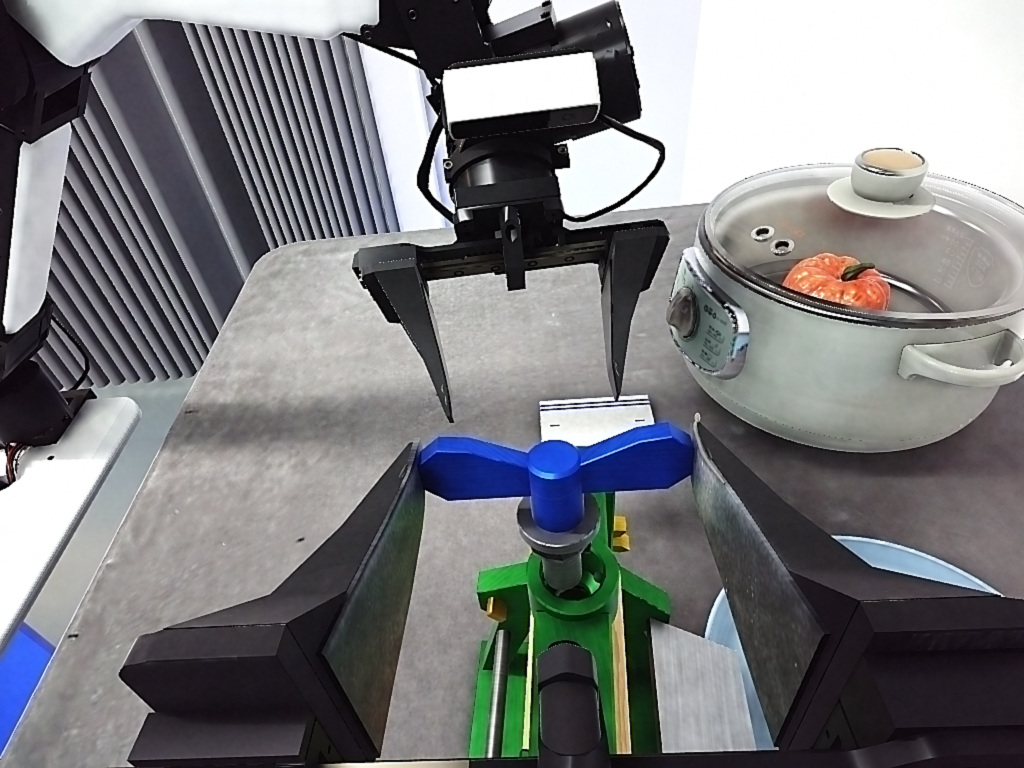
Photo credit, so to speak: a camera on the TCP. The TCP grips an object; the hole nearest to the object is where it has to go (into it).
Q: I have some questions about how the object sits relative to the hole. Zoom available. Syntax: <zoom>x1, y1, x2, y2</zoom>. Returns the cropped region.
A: <zoom>430, 480, 610, 660</zoom>
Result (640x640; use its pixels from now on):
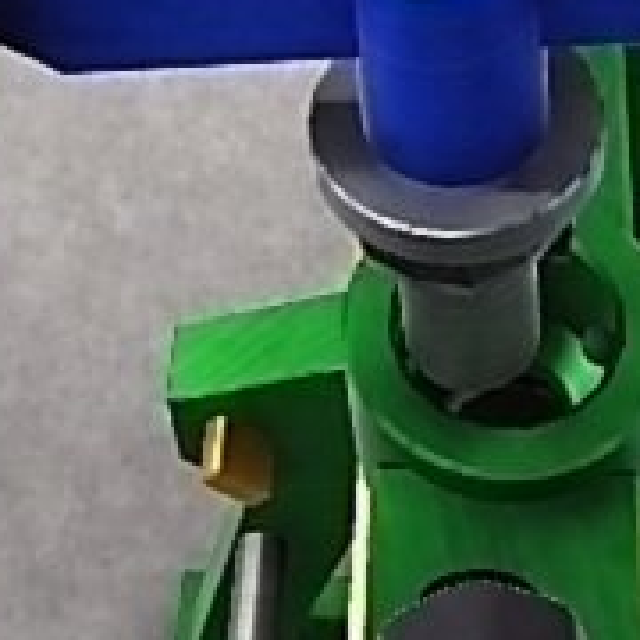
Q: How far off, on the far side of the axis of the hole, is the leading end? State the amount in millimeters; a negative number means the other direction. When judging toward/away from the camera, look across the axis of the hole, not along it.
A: -3
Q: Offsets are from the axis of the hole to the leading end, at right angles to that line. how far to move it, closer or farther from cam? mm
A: farther, 3 mm
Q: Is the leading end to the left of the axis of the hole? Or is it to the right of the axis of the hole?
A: Left
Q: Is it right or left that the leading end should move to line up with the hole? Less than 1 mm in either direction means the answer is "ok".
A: Right
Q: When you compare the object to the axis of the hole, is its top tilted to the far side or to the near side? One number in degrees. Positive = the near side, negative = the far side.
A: -5
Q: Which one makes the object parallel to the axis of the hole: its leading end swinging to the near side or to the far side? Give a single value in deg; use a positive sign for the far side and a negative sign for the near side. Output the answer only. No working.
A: 5
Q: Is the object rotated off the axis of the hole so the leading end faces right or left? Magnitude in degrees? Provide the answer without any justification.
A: Right, 1°
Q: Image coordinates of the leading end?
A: (472,343)
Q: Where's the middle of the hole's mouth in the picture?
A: (505,320)
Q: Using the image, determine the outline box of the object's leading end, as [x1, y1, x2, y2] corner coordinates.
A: [405, 287, 540, 402]
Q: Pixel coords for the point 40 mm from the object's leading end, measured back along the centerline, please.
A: (448,30)
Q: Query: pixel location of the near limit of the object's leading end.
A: (474,402)
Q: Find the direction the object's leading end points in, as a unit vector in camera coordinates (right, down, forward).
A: [0.10, 0.80, 0.59]
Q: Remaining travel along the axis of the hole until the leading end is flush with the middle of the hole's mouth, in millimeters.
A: 1 mm
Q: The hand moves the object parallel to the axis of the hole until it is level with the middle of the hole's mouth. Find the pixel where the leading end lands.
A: (473,351)
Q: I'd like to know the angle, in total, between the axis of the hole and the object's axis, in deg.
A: 5°
